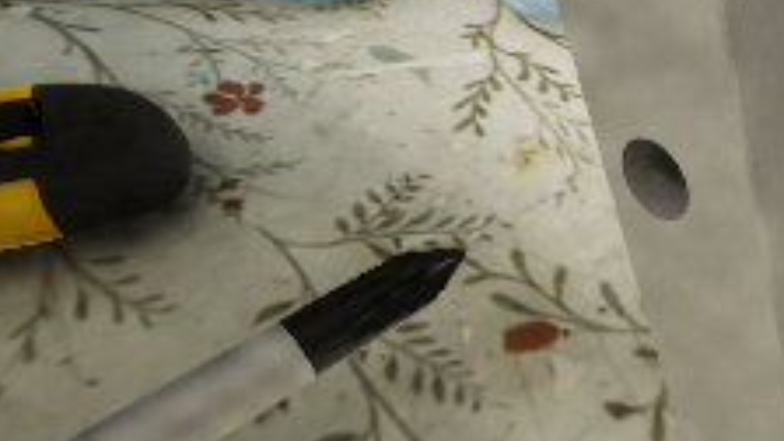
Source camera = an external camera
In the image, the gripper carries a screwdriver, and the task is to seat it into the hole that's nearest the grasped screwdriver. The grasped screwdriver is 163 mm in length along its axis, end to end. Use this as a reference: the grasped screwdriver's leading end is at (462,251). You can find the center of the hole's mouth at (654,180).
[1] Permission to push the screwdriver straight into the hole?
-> No. Shift the screwdriver 4 mm toward the bottom of the picture and 2 mm further from the camera. Then guide it straight in.
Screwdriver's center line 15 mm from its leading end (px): (290,353)
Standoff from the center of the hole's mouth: 24 mm
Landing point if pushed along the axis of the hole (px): (645,142)
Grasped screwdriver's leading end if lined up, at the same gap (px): (479,294)
